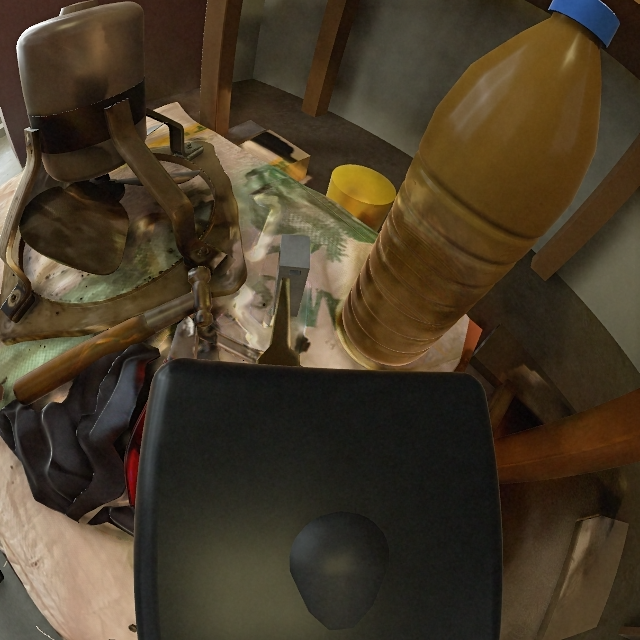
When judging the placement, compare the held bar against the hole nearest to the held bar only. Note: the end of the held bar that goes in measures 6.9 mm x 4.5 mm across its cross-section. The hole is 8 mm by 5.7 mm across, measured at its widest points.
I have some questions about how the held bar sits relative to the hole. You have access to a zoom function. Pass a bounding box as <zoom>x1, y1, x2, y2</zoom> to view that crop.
<zoom>240, 240, 340, 340</zoom>
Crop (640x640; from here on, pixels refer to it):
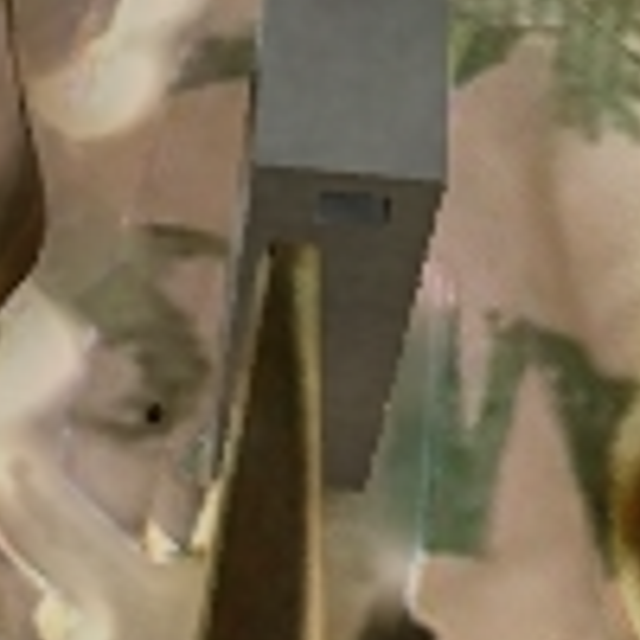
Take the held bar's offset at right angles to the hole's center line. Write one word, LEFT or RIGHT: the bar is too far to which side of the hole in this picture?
LEFT
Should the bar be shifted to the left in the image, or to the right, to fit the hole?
It should be shifted to the right.
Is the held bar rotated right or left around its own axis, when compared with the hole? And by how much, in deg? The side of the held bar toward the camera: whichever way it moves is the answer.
Can't tell exactly from this view: probably between 8.0 deg right and 47.0 deg right. A closer look or another angle would help.
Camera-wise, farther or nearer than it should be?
Nearer
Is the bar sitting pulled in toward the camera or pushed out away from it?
Pulled in toward the camera, 6.7 mm.
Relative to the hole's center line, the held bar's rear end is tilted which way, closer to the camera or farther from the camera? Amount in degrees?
farther, 0.8 deg
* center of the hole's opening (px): (352, 209)
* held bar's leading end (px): (288, 253)
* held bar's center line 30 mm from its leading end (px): (269, 506)
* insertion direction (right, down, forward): [-0.02, -0.87, 0.50]
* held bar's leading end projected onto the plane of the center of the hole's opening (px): (293, 168)
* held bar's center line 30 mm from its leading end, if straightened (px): (277, 504)
